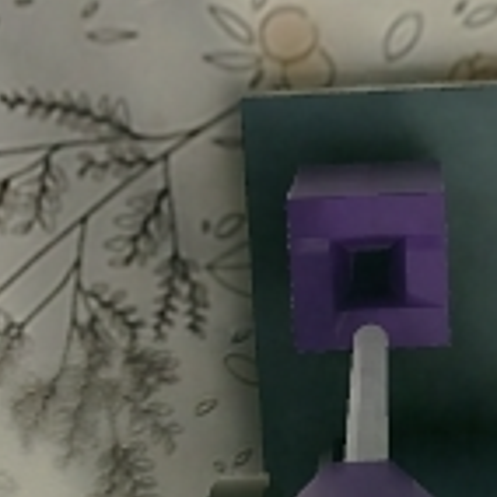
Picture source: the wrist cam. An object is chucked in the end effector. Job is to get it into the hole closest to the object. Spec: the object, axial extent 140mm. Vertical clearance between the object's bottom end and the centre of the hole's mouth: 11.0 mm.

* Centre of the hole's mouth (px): [368, 272]
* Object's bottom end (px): [370, 337]
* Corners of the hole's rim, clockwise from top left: [333, 240], [401, 238], [404, 304], [336, 307]
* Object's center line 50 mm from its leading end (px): [367, 432]
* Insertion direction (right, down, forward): [0.04, -0.25, 0.97]
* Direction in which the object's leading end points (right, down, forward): [0.03, -0.24, 0.97]
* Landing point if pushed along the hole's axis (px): [371, 320]
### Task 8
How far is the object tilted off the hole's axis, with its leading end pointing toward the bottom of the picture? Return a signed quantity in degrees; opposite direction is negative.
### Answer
0.5
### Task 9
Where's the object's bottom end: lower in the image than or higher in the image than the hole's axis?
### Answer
Lower
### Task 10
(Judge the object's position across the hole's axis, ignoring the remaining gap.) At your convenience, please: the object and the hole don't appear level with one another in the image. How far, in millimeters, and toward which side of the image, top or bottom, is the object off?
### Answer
Toward the bottom, 8 mm
